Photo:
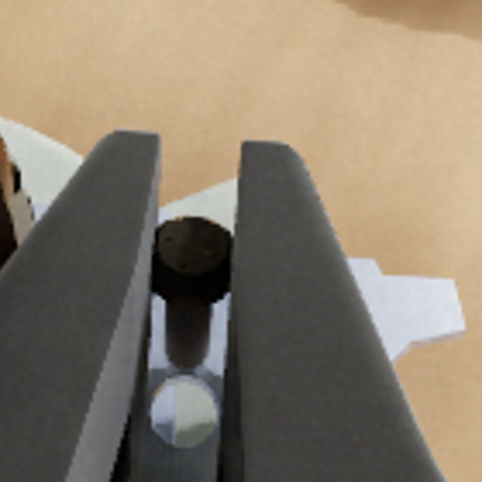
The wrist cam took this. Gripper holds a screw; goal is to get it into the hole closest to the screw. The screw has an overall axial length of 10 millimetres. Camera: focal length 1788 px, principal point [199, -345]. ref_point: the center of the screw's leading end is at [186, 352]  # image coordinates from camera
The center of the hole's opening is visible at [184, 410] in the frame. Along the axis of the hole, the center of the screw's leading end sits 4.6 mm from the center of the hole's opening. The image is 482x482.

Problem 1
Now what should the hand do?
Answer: Swing the screw's tail end 16 degrees to the near side, pivoting on its lower end. Shift the screw 2 mm to the near side. Then slide it straight in.

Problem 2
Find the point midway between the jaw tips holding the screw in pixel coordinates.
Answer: [197, 217]

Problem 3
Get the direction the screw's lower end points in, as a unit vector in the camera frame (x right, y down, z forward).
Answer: [-0.04, 0.83, 0.56]

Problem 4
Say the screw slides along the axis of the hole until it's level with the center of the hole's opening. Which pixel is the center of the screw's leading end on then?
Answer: [184, 379]
